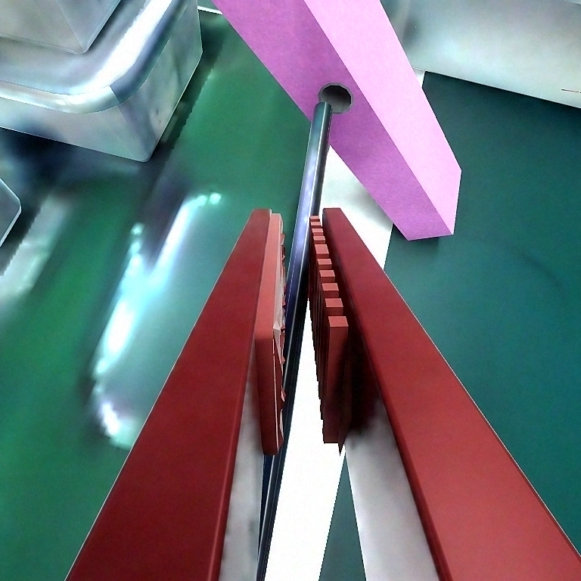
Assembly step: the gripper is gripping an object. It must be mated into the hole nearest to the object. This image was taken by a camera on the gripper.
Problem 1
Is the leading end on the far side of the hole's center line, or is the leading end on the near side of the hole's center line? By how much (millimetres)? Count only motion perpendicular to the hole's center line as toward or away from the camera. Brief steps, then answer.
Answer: Leading end at x=323, y=106, hole at x=335, y=99
Gap along the axis ≈ 2.2 mm
Pushed straight in, it lands at x=325, y=101
Its miss has a component of 5.4 px to the far side
Scale that way ≈ 2.89 px/mm
Offset = 5.4 / 2.89 = 1.9 mm
So: Far side, 1.9 mm
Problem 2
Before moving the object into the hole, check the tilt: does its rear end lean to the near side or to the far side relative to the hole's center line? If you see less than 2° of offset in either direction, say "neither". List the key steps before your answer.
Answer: If it were straight, the object would be seen about 43° from end-on
It's seen about 42° from end-on
Its rear end leans 43 - 42 = 1° to the near side, so its leading end points to the far side
So: neither
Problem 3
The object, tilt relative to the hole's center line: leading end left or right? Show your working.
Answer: Leading end at x=323, y=106
50 mm back along its center line: x=301, y=260
If it were straight, that would be at x=278, y=257
The difference has a component of 23.3 px right
At about 4.04 px/mm, that's 23.3 / 4.04 = 5.8 mm
Its rear end leans asin(5.8 / 50) = 7° that way, so its leading end points left
So: Left
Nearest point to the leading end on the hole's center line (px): x=334, y=104
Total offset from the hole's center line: 3.3 mm
